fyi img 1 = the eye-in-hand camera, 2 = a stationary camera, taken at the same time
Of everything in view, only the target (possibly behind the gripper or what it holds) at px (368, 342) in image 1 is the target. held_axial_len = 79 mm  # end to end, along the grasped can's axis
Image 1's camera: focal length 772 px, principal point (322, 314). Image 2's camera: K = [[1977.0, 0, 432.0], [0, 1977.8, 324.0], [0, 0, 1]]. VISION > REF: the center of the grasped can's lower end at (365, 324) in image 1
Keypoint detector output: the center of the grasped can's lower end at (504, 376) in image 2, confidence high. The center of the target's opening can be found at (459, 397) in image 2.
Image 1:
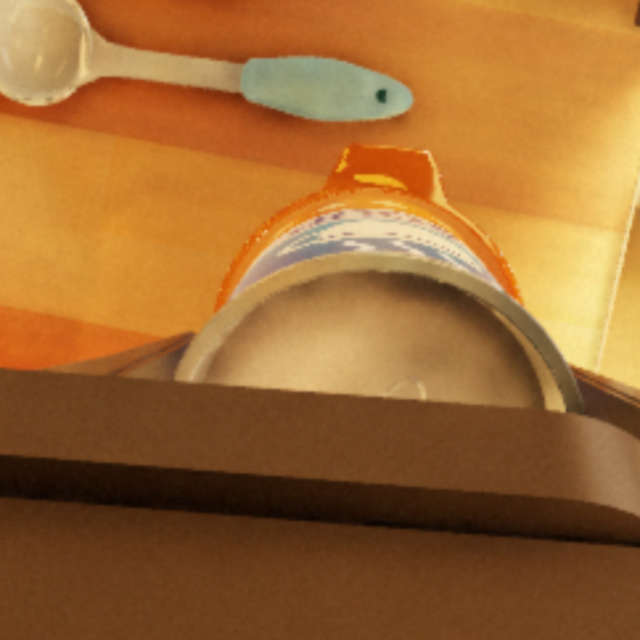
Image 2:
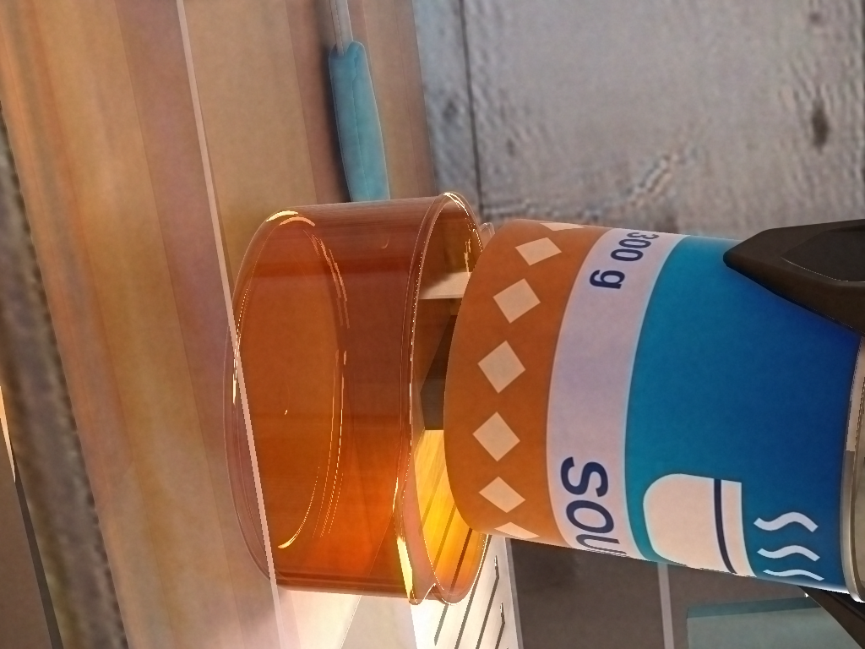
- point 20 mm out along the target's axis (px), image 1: (370, 350)
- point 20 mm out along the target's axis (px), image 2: (555, 397)
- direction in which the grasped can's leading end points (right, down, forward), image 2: [-0.92, -0.11, 0.38]
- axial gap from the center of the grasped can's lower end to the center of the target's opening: 8.9 mm
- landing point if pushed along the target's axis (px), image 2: (462, 376)
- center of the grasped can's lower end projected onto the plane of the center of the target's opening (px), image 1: (364, 321)
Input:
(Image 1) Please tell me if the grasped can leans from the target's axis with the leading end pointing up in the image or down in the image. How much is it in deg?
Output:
up, 12°
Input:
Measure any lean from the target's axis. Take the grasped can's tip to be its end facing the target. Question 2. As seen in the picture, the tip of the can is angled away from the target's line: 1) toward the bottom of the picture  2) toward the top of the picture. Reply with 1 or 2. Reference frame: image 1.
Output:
2
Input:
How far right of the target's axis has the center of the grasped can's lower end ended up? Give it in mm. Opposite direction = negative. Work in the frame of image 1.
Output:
-1.1
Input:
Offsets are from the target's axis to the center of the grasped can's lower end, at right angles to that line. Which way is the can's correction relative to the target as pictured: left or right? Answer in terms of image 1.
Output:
Right
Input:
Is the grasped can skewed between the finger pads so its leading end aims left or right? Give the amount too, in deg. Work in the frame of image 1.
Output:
right, 1°
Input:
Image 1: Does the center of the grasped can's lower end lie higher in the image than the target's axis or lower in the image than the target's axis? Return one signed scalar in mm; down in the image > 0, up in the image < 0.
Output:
-5.4
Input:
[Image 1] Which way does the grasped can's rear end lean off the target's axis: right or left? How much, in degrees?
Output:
left, 1°
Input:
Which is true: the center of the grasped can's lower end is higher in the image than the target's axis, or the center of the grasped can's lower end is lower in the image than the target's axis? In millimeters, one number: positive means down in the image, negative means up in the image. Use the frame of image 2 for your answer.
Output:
-4.4
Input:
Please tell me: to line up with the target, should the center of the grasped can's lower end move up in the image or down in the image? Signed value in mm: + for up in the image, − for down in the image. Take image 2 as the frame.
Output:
-4.4
